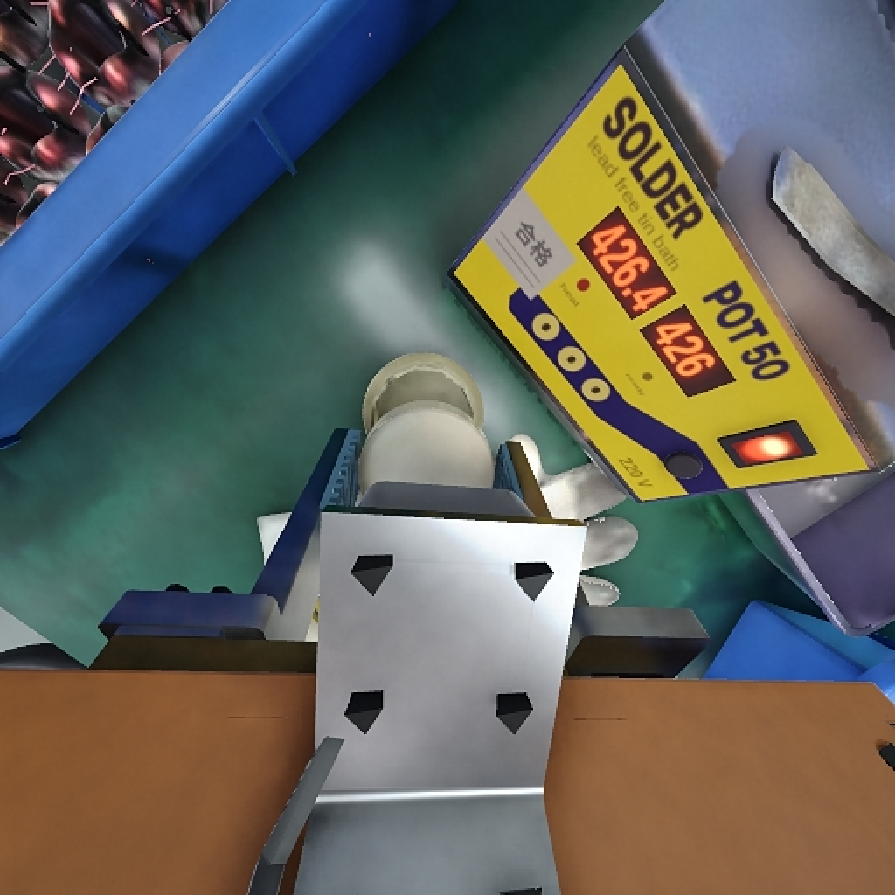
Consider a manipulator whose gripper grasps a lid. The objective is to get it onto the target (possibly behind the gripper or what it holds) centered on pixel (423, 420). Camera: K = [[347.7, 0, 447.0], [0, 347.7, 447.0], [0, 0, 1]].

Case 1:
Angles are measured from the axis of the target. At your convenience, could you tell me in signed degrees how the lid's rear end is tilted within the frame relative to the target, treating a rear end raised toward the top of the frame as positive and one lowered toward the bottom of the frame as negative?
-5°
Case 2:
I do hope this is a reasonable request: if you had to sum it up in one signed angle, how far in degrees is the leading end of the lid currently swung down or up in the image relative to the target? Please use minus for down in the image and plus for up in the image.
+5°
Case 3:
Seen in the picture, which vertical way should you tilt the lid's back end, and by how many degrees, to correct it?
Up, 5°
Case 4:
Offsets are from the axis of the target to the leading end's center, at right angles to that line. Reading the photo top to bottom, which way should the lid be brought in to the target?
Toward the top
